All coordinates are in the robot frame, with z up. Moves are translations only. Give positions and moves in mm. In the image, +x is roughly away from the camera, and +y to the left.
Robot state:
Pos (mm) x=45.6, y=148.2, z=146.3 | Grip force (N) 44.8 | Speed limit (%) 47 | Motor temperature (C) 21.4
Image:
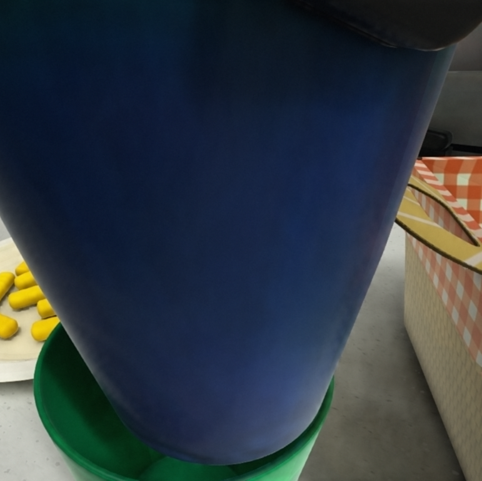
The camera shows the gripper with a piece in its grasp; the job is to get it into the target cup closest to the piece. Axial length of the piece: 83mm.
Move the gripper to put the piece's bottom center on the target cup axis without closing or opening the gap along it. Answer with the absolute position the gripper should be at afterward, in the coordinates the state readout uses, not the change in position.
x=56.5, y=156.5, z=146.3
